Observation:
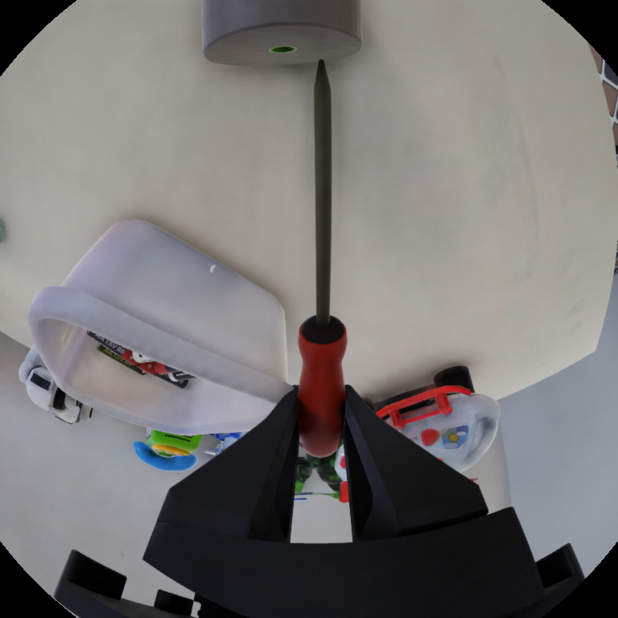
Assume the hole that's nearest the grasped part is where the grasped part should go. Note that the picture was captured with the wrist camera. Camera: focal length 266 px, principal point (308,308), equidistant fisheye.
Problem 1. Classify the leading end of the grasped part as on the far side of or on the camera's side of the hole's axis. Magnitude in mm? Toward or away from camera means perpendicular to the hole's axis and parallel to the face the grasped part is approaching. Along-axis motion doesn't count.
1.4 mm to the far side
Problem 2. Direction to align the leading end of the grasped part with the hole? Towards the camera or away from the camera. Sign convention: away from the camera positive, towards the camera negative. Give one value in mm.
-1.4
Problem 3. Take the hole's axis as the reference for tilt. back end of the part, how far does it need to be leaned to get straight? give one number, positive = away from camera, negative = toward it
+6°
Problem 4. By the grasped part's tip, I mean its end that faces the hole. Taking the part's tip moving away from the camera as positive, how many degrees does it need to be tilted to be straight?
-6°
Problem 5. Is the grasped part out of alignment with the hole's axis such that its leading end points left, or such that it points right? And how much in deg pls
0°
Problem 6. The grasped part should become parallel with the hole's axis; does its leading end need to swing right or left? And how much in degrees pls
0°
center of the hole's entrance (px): (282,49)
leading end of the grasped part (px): (321,60)
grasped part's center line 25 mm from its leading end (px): (323,161)
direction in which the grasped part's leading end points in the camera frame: [-0.02, -0.83, -0.56]
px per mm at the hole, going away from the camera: 1.1
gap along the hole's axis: 2.6 mm
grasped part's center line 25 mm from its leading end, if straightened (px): (323,160)
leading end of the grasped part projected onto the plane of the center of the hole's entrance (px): (321,49)
